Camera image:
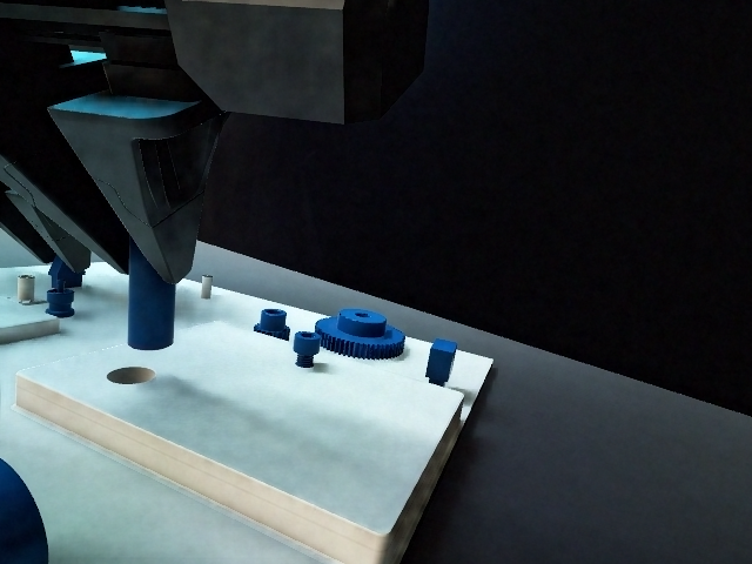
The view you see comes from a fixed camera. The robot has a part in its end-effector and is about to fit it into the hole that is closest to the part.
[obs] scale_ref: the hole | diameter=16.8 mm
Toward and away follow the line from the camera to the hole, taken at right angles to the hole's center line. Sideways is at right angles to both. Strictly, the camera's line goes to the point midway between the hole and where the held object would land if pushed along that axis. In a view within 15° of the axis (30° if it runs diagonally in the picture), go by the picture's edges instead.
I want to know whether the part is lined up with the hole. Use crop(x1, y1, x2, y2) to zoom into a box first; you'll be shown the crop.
crop(50, 240, 240, 430)
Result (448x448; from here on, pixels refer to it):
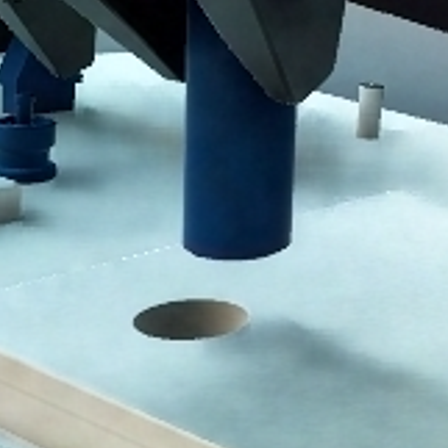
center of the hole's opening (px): (192,318)
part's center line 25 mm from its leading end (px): (243,98)
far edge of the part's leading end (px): (238,227)
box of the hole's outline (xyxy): [133, 298, 249, 339]
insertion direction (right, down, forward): [-0.15, 0.97, 0.16]
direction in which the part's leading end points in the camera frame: [-0.14, 0.97, 0.20]
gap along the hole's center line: 14 mm
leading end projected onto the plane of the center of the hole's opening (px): (232,321)
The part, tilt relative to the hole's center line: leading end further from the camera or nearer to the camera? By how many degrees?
further, 1 degree
